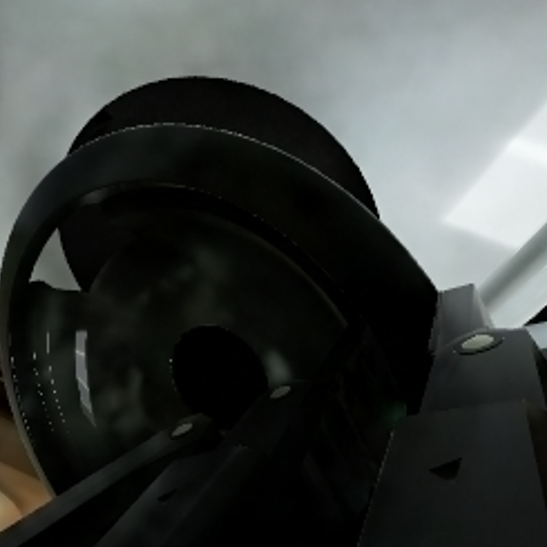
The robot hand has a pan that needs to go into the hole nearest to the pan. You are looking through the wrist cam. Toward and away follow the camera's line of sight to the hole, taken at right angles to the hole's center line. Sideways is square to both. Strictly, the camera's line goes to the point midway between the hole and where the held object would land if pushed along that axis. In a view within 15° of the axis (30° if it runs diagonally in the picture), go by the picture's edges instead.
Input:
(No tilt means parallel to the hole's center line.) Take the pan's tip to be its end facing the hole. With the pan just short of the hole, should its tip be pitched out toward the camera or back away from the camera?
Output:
Out toward the camera
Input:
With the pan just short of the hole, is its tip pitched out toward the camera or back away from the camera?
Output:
Back away from the camera
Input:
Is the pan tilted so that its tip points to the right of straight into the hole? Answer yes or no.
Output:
yes
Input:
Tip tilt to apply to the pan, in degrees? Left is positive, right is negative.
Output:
+21°
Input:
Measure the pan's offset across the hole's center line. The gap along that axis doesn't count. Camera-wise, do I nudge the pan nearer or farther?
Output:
nearer
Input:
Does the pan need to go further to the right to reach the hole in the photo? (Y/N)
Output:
N
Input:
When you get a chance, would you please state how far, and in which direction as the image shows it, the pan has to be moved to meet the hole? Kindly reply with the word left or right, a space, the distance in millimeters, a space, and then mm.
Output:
left 29.4 mm
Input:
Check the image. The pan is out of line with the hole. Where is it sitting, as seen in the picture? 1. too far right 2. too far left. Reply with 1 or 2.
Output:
1
